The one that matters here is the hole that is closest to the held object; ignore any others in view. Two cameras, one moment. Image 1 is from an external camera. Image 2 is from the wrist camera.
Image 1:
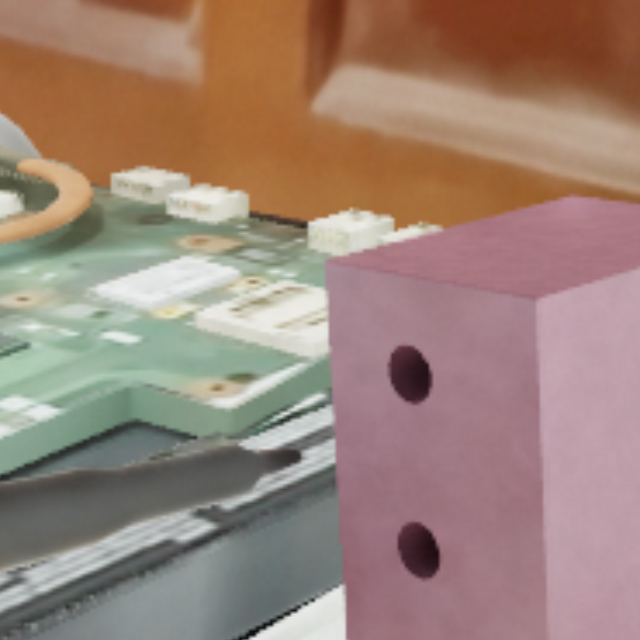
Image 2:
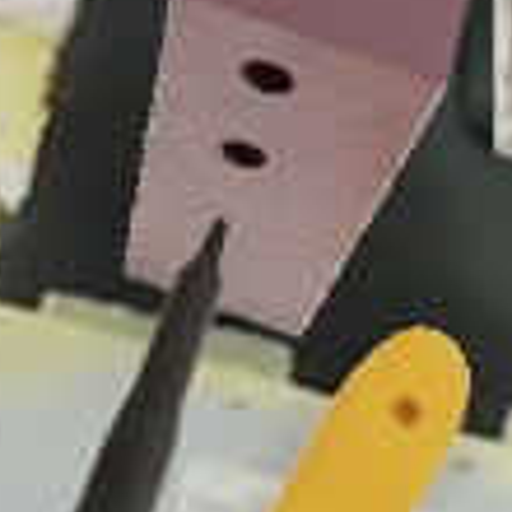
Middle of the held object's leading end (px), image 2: [221, 221]
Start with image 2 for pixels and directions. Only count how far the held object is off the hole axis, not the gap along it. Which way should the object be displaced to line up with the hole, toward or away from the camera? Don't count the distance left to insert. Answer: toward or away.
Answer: toward
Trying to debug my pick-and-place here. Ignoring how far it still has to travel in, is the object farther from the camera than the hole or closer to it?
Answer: Farther
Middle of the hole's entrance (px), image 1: [409, 374]
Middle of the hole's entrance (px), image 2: [267, 77]
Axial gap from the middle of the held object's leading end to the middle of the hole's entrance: 15.2 mm
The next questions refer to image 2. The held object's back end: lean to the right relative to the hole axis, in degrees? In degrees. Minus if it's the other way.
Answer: 0.1
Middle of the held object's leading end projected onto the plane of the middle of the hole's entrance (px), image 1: [414, 415]
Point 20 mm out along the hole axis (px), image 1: [250, 425]
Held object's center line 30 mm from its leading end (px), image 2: [121, 494]
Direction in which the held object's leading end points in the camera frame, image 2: [0.36, -0.87, 0.34]
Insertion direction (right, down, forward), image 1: [0.73, -0.19, 0.65]
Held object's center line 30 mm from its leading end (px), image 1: [19, 522]
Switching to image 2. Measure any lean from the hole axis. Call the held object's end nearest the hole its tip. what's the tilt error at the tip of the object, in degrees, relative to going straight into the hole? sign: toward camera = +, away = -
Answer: -4.3°
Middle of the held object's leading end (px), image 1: [295, 456]
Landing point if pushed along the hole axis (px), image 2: [265, 97]
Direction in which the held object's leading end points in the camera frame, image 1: [0.73, -0.11, 0.67]
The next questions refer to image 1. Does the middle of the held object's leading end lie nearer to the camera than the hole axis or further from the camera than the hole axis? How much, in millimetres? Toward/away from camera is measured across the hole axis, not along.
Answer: Further, 1.2 mm
